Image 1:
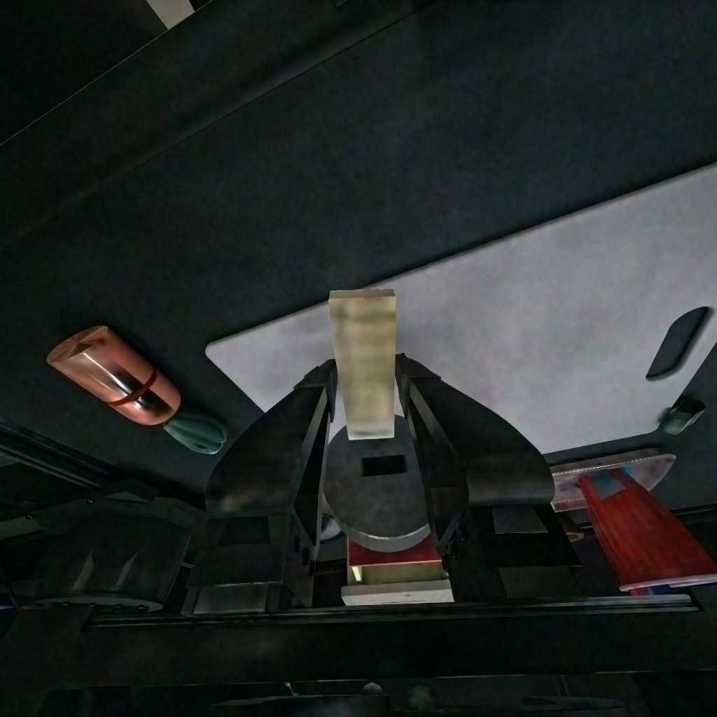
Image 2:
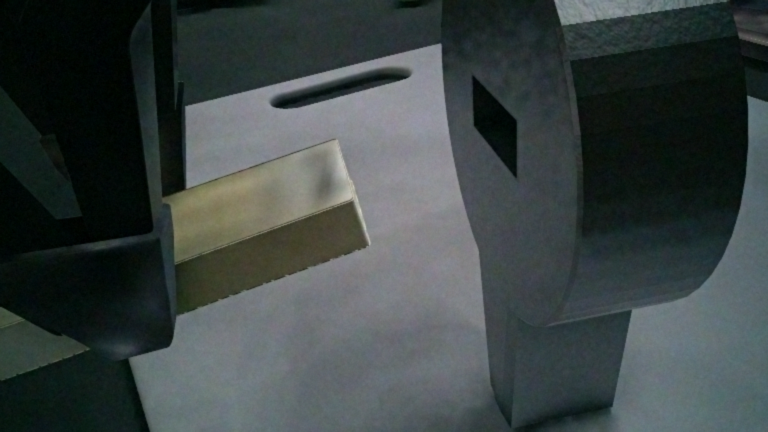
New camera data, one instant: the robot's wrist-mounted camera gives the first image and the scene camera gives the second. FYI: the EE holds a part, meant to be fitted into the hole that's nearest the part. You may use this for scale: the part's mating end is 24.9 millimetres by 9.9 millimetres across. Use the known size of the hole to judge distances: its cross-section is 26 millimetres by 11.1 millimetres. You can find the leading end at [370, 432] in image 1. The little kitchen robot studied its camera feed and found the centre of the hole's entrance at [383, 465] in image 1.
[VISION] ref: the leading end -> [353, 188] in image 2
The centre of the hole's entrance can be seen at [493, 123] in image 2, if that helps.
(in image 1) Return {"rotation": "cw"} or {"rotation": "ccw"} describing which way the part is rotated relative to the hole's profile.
{"rotation": "cw"}
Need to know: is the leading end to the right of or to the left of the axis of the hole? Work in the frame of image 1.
Left
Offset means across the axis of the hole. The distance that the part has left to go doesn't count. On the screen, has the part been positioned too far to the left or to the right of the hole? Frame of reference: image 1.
It has been positioned too far to the left.
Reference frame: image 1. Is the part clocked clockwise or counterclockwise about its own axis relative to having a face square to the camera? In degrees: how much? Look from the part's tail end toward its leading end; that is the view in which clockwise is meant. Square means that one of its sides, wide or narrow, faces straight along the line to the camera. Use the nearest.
0 degrees
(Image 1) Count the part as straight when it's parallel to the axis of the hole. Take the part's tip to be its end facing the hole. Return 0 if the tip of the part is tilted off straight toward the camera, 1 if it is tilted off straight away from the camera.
0
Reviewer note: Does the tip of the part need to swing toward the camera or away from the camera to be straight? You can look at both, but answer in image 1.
The tip needs to swing 11° away from the camera.
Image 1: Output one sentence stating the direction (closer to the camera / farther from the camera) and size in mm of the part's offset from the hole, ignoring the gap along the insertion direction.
The part is 5 mm farther from the camera.
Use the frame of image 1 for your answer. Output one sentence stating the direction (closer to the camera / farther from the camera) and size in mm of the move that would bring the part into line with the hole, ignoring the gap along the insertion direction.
Move it 5 mm closer to the camera.
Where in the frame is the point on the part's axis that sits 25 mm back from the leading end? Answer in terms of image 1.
[368, 397]
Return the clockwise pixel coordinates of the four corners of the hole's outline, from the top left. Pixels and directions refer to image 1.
[361, 458], [403, 454], [406, 472], [363, 476]
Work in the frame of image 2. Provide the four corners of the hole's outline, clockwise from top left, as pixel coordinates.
[472, 74], [516, 120], [516, 179], [473, 125]
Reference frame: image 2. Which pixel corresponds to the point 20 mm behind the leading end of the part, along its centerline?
[248, 225]
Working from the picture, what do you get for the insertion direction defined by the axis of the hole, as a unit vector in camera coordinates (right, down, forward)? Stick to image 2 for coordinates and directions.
[0.98, -0.17, 0.12]
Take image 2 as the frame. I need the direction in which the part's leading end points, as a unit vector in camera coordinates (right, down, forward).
[0.94, -0.33, 0.00]
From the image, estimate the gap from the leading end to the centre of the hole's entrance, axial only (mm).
28
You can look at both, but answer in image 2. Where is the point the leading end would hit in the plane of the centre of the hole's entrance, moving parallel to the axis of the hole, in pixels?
[504, 163]
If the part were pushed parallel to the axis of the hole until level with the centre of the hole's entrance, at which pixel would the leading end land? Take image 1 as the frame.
[372, 457]
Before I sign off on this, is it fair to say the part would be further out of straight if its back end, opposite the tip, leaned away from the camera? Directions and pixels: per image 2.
Yes
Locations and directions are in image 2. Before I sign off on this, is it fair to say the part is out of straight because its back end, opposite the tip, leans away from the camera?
Yes
